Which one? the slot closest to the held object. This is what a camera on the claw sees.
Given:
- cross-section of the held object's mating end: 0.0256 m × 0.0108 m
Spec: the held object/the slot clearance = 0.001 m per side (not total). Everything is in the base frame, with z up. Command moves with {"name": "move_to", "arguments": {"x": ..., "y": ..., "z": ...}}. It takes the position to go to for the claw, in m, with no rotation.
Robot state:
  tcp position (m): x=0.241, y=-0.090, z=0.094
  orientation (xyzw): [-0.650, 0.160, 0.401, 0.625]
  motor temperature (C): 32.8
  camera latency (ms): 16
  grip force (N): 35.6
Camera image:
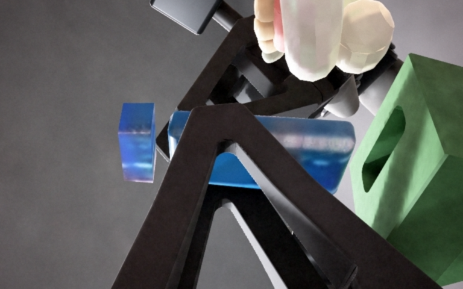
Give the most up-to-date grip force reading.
35.6 N

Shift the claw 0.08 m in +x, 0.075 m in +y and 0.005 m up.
{"name": "move_to", "arguments": {"x": 0.321, "y": -0.015, "z": 0.099}}
